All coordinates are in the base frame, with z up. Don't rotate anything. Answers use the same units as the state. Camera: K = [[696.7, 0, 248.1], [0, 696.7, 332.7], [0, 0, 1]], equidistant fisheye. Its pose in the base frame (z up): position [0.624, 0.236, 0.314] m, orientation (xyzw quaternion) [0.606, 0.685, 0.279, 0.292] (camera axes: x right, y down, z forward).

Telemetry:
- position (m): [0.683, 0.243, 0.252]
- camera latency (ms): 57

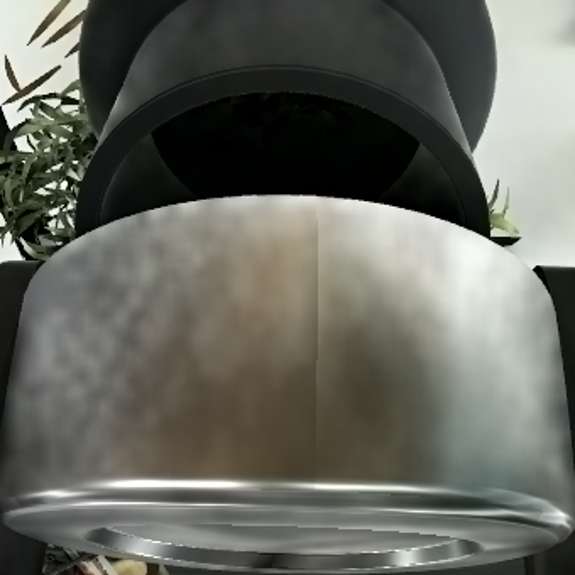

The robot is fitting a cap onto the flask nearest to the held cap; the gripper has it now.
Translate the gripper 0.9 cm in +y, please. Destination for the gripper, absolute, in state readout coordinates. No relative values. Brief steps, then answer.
Now at [0.683, 0.243, 0.252]
Move by [0.000, 0.009, 0.000]
x: 0.683 + 0.000 = 0.683
y: 0.243 + 0.009 = 0.252
z: 0.252 + 0.000 = 0.252
So: [0.683, 0.252, 0.252]
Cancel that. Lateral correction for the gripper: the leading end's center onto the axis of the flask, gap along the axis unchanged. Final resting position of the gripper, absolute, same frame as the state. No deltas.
[0.680, 0.242, 0.252]
